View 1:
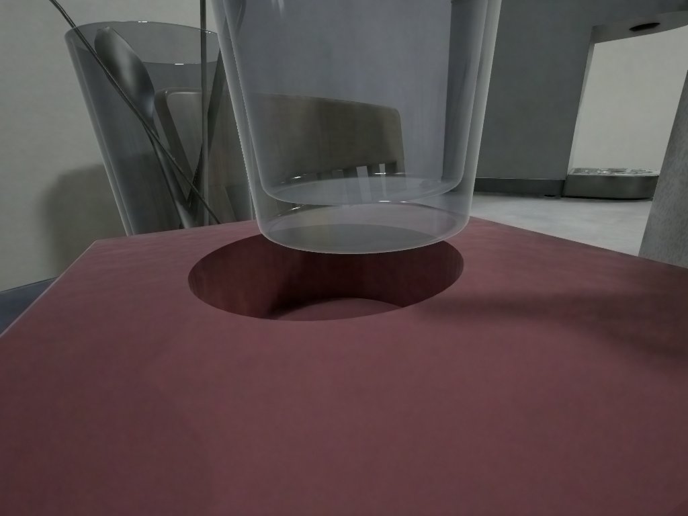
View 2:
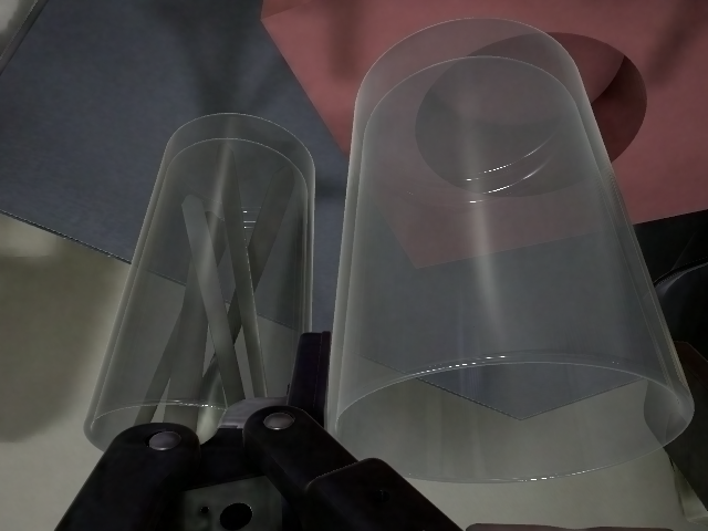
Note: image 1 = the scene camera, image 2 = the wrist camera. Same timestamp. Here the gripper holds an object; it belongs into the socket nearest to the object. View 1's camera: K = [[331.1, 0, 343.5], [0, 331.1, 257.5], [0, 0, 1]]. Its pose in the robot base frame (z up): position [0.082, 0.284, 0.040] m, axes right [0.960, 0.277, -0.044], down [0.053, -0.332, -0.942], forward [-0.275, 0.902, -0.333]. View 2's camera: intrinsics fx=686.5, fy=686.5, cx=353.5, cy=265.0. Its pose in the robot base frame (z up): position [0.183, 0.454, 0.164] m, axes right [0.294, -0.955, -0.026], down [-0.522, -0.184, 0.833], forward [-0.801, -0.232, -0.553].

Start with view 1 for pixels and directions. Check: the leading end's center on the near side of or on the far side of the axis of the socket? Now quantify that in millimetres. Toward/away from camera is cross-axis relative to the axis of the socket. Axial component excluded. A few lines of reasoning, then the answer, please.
View 1: leading end at [362, 222], socket at [327, 254]
View 2: leading end at [465, 106], socket at [527, 125]
Let g be the gap along the axis, d the offset away from view 1's camera, and s the offset to the right in view 1
s ≈ 10.4 mm
In view 1 it looks 9.7 mm out along the axis: 0.95 g + 0.32 d - 0.02 s = 9.7
In view 2 it looks -16.3 mm across the axis (right is positive): -0.95 d + 0.32 s = -16.3
Solving: g = 3.5 mm, d = 20.7 mm
=> 20.7 mm to the far side
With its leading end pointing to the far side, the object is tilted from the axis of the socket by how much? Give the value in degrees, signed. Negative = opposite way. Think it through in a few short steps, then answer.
If it were straight, the object would be seen about 77° from end-on
It's seen about 76° from end-on
Its tail end leans 77 - 76 = 1° to the near side, so its leading end points to the far side
=> 1
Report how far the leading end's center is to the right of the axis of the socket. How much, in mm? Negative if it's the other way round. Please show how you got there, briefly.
Leading end at [362, 222], socket at [327, 254]
Gap along the axis ≈ 3.5 mm
Pushed straight in, it lands at [362, 232]
Its miss has a component of 35.2 px right
Scale that way ≈ 3.39 px/mm
Offset = 35.2 / 3.39 = 10.4 mm
=> 10.4
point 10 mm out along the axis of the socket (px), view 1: [325, 217]
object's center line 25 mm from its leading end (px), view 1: [359, 139]
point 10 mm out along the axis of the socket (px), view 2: [531, 150]
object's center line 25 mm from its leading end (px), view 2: [472, 172]
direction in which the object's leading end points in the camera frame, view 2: [0.01, -0.84, 0.54]
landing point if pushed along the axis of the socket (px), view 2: [464, 98]
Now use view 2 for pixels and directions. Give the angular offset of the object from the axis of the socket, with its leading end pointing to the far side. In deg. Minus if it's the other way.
-1
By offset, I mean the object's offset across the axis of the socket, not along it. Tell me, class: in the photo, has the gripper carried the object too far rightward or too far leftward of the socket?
It has carried it too far leftward.
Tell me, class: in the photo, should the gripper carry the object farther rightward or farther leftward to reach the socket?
It should carry it farther rightward.
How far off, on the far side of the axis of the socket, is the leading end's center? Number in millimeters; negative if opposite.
-15.6
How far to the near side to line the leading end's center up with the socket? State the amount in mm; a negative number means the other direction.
-15.6
